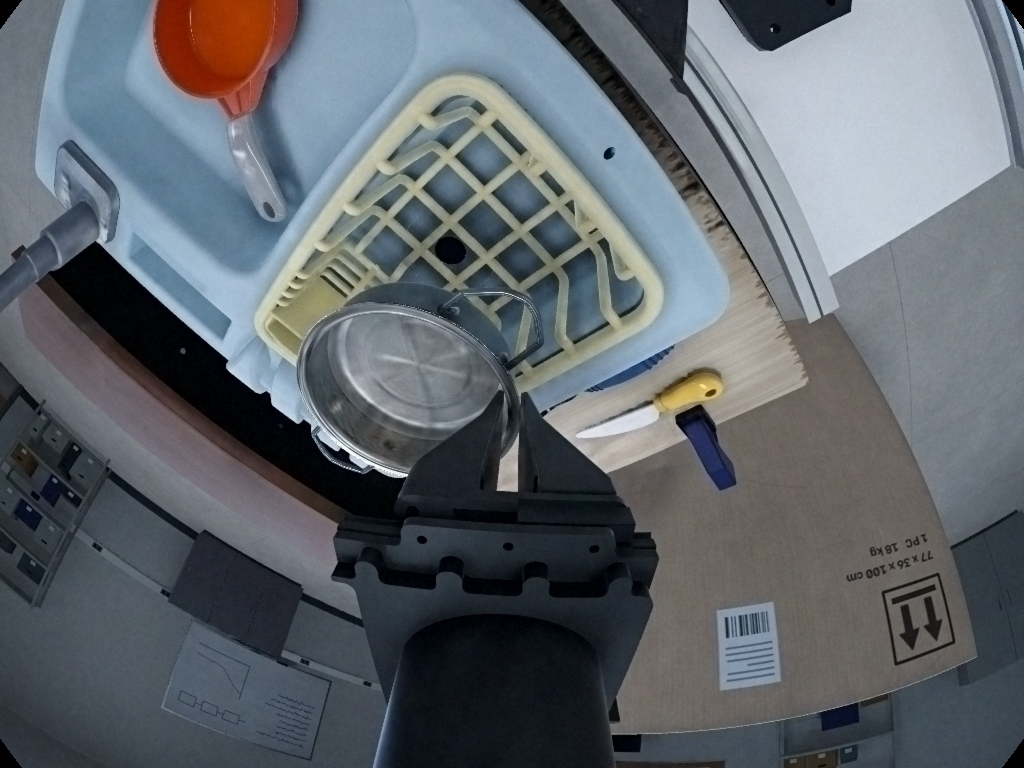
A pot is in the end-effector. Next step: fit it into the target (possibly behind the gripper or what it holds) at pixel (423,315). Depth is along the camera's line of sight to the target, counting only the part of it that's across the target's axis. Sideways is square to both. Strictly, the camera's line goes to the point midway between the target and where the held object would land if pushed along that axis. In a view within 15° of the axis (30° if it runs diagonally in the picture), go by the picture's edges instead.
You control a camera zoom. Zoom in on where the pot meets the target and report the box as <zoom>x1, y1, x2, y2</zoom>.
<zoom>250, 20, 870, 640</zoom>
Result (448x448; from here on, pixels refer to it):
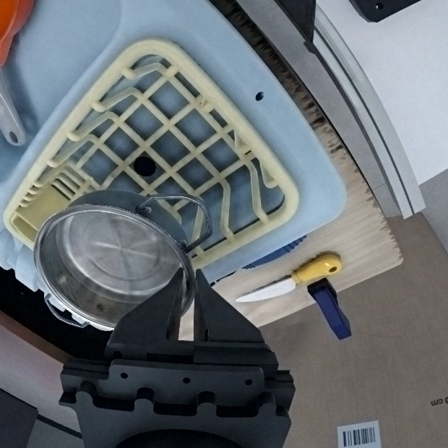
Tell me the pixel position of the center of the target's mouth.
(125, 213)
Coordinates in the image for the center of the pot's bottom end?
(123, 248)
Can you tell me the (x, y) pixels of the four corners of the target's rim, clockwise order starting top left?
(151, 41), (297, 208), (116, 308), (5, 223)
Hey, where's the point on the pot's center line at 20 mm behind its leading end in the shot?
(114, 268)
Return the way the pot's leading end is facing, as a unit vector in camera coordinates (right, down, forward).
[0.10, -0.64, 0.76]
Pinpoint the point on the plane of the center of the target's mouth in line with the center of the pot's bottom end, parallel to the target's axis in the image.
(127, 239)
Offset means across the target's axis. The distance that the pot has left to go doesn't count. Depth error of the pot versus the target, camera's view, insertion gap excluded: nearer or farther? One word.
farther
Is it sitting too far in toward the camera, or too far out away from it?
Too far out away from it
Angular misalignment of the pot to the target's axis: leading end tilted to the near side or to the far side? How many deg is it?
far side, 5°
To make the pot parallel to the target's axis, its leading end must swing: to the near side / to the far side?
near side
